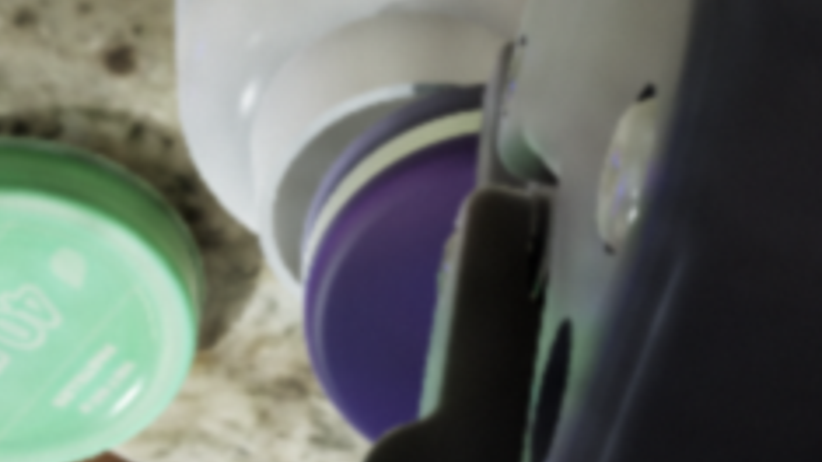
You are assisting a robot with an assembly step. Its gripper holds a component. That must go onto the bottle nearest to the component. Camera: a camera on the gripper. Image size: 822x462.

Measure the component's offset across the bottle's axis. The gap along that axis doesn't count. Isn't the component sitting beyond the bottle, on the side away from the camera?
Yes
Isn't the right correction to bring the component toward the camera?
Yes
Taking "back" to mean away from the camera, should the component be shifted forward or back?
forward
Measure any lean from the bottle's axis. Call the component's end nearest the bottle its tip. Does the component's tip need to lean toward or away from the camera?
It needs to lean toward the camera.
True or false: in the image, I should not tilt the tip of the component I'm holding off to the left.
False
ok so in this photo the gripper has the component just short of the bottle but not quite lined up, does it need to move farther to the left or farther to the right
farther to the left
